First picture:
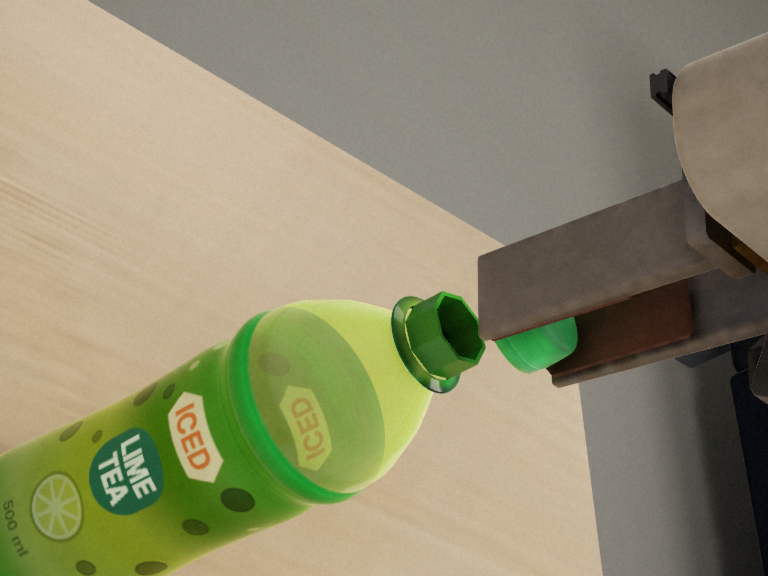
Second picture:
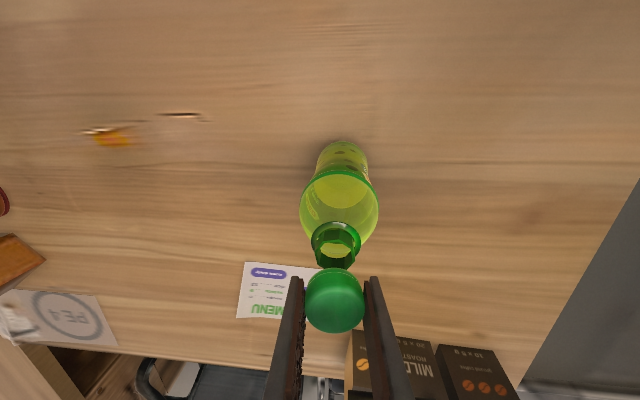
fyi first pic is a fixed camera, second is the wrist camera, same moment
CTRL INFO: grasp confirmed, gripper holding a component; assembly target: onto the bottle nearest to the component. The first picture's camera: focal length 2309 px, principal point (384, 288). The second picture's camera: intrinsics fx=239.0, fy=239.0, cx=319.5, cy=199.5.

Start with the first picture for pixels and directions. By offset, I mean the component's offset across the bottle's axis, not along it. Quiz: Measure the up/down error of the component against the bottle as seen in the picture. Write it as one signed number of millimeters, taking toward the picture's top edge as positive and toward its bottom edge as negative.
-7 mm
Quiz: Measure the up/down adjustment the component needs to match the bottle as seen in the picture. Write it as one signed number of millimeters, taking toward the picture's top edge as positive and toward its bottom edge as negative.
+7 mm
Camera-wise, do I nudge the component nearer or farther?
farther
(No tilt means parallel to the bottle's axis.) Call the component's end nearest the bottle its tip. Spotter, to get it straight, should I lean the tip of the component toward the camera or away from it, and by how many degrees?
Away from the camera, 7.1°
